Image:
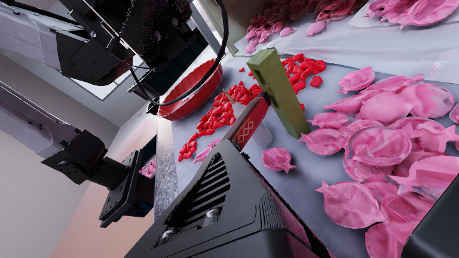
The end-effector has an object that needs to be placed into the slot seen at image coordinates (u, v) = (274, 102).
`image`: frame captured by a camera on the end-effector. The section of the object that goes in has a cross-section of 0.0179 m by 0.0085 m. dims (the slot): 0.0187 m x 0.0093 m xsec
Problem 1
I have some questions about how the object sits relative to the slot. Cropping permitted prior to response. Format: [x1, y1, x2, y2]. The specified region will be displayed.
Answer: [210, 50, 310, 150]
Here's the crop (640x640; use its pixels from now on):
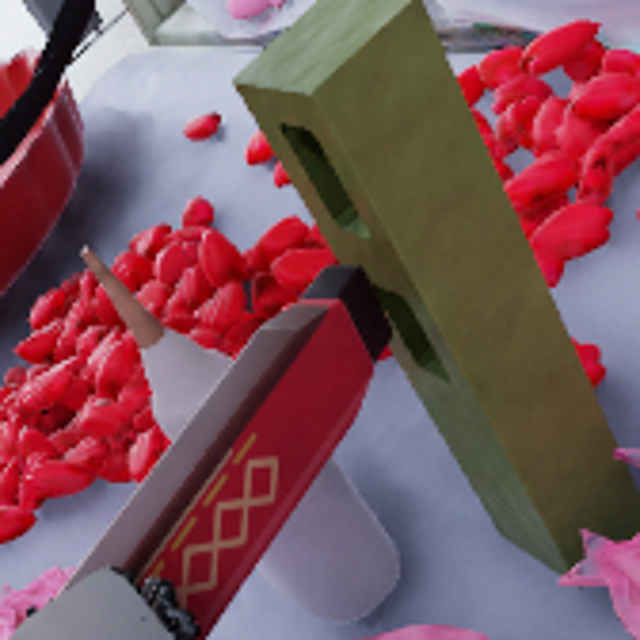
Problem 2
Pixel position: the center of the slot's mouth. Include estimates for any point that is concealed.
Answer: (411, 333)
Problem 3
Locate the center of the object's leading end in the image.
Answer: (361, 299)
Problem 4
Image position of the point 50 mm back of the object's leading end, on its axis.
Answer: (167, 568)
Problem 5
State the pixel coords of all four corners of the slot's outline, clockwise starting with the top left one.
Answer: (369, 282), (405, 297), (454, 384), (417, 366)
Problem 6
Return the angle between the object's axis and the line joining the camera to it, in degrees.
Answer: 54°
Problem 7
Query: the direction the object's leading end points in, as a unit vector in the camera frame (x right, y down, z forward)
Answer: [0.57, -0.75, 0.32]
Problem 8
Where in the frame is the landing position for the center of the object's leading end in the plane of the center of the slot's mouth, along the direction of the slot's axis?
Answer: (386, 275)
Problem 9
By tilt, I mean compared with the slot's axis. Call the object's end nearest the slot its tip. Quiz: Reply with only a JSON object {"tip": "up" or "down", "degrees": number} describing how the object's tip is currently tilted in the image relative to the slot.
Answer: {"tip": "up", "degrees": 11}
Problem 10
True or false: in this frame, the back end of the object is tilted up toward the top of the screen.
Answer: False
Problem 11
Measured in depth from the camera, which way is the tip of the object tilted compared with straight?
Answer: Away from the camera
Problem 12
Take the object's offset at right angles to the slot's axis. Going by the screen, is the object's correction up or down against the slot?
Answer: The correction is down on the screen.
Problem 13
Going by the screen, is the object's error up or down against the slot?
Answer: The error is up on the screen.
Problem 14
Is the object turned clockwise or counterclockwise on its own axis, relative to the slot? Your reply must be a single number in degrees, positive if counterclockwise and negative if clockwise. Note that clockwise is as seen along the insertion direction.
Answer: -2
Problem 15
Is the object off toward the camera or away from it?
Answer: toward
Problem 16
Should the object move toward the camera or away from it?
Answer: away
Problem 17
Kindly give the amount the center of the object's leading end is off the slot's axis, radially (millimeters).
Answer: 13.1 mm
